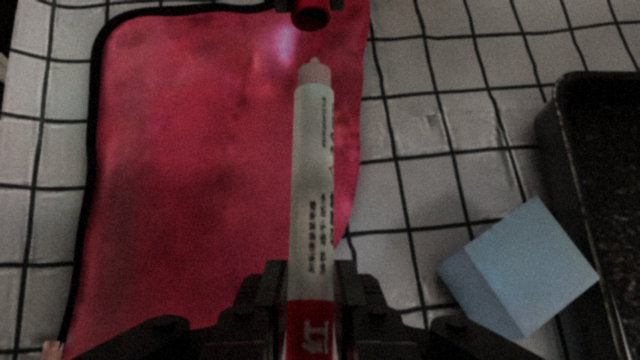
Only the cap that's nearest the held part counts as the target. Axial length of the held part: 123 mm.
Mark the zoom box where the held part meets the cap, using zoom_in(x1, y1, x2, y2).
zoom_in(210, 0, 440, 230)
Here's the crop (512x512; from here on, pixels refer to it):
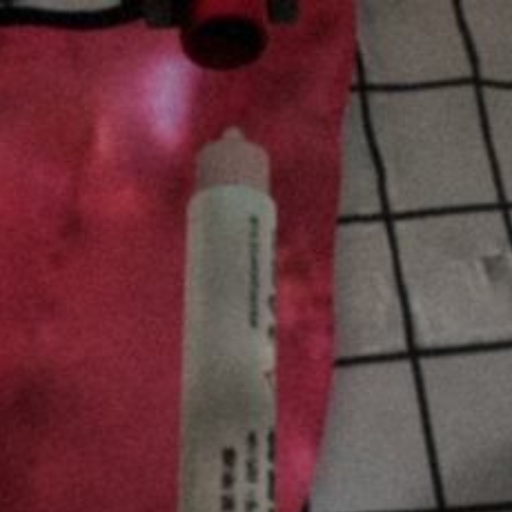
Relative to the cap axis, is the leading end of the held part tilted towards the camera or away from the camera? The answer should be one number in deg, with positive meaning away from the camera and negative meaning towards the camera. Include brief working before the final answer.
If it were straight, the held part would be seen about 55° from end-on
It's seen about 56° from end-on
Its back end leans 56 - 55 = 1° away from the camera, so its leading end points towards the camera
=> -1
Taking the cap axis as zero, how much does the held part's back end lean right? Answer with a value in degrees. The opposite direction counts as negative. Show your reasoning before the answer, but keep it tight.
Leading end at (233, 129)
50 mm back along its center line: (228, 397)
If it were straight, that would be at (254, 394)
The difference has a component of 26.3 px left
At about 6.25 px/mm, that's 26.3 / 6.25 = 4.2 mm
Its back end leans asin(4.2 / 50) = 5° that way, so its leading end points right
=> -5
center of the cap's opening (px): (225, 44)
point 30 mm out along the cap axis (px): (236, 185)
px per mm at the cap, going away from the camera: 3.7
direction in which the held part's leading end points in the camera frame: [0.01, -0.95, 0.32]
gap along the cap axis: 19.0 mm
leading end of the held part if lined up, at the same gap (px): (232, 131)
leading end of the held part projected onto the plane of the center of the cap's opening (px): (226, 41)
